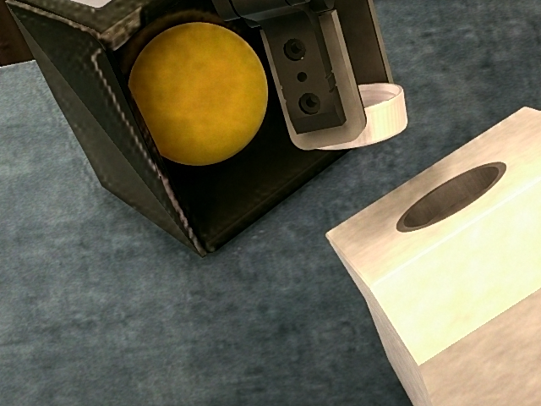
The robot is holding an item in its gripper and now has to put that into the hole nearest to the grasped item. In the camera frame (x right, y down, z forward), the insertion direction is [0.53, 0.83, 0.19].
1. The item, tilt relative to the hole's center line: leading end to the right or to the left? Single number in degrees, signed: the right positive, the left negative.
-20
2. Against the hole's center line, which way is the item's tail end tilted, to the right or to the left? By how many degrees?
Right, 20 degrees
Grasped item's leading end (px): (356, 134)
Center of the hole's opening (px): (450, 196)
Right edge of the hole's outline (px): (497, 168)
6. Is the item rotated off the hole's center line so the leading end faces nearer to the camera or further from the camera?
Further
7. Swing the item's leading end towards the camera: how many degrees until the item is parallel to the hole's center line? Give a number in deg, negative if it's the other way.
5
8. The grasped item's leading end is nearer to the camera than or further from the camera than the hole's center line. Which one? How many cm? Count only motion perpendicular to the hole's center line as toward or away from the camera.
Further, 0.69 cm
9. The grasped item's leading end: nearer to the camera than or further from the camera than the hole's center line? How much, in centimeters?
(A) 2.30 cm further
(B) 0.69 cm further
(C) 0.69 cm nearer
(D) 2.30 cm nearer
B
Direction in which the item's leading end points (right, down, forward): [0.19, 0.94, 0.29]
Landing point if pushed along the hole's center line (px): (406, 216)
